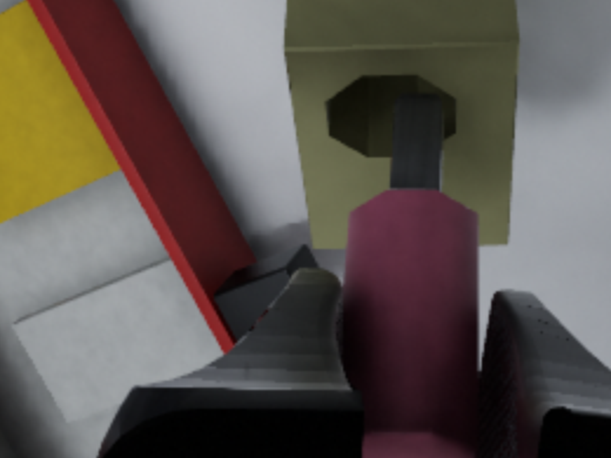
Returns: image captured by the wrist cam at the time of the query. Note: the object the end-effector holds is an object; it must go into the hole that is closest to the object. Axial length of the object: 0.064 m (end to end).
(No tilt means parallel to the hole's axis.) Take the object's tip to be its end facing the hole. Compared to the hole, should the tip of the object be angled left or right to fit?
Left.
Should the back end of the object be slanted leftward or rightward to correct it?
It should be slanted rightward.
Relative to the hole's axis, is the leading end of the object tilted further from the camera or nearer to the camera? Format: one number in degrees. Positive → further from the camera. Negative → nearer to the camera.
-1
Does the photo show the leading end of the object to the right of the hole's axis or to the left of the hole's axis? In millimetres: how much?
Right, 4.9 mm
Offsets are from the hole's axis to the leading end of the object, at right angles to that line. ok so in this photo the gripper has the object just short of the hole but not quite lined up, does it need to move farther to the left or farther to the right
farther to the left
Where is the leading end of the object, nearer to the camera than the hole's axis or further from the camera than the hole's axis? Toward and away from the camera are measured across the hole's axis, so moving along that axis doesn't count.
Nearer
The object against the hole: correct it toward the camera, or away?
away
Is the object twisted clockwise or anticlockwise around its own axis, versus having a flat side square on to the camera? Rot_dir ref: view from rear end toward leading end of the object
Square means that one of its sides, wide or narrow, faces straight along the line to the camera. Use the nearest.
Anticlockwise
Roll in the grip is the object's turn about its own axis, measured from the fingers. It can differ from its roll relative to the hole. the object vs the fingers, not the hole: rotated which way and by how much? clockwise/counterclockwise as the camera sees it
counterclockwise, 7°
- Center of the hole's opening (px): (391, 117)
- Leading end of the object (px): (419, 103)
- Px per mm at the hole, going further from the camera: 3.7
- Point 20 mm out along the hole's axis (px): (392, 213)
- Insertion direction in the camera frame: [0.02, -0.73, 0.68]
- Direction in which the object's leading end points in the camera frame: [0.07, -0.75, 0.66]
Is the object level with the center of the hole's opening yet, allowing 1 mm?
Yes
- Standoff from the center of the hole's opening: 0.2 mm
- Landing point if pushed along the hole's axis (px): (419, 102)
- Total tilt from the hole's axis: 3 degrees
